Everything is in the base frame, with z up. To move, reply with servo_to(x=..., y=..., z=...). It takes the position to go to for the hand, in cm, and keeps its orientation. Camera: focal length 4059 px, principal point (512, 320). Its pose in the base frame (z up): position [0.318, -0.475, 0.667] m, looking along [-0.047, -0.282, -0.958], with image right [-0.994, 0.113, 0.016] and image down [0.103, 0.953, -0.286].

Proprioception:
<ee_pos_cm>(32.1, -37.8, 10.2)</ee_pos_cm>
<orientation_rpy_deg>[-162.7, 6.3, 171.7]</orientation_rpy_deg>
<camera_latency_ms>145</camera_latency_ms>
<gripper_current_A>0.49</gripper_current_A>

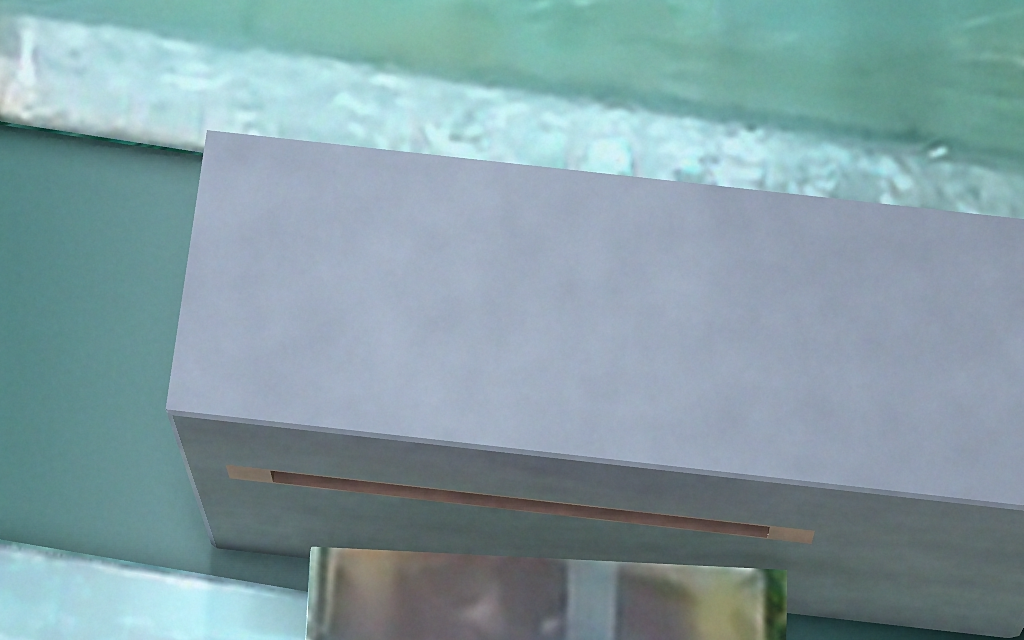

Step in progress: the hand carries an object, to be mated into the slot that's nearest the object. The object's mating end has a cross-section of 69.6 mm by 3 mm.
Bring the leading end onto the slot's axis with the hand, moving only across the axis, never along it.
servo_to(x=32.6, y=-37.9, z=10.0)
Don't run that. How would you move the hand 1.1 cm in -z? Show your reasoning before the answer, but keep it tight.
Now at (32.1, -37.8, 10.2)
Move by (0.0, 0.0, -1.1)
x: 32.1 + 0.0 = 32.1
y: -37.8 + 0.0 = -37.8
z: 10.2 - 1.1 = 9.1
=> servo_to(x=32.1, y=-37.8, z=9.1)
